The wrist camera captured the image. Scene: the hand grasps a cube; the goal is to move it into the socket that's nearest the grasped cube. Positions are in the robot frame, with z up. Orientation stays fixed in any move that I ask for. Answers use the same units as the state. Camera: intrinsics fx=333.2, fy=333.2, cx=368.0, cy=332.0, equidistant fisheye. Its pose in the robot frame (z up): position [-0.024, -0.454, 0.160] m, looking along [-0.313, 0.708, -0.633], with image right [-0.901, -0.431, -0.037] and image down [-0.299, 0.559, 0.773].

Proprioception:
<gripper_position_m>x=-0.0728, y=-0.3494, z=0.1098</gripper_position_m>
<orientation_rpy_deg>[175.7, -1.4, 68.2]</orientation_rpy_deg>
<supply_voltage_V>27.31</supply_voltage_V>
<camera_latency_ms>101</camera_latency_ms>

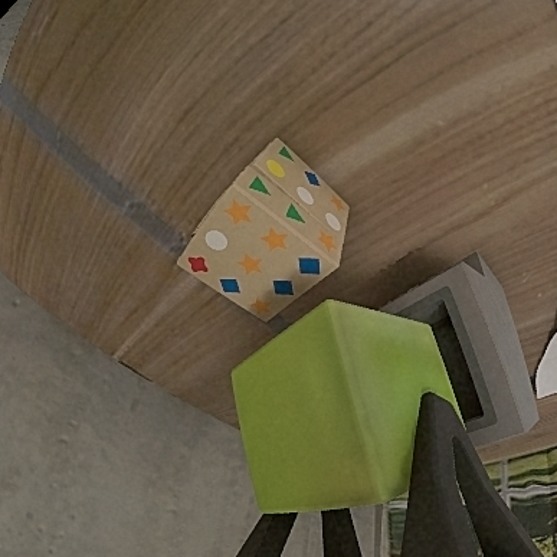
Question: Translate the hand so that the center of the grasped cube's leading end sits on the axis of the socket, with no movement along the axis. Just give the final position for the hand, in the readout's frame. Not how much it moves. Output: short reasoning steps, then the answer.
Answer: Now at x=-0.0728, y=-0.3494, z=0.1098
Move by x=0.0064, y=-0.0012, z=-0.0122
x: -0.0728 + 0.0064 = -0.0664
y: -0.3494 - 0.0012 = -0.3506
z: 0.1098 - 0.0122 = 0.0976
Final answer: x=-0.0664, y=-0.3506, z=0.0976

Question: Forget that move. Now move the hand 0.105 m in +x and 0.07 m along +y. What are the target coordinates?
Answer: x=0.0322, y=-0.2794, z=0.1098

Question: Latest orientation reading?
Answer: [175.7, -1.4, 68.2]
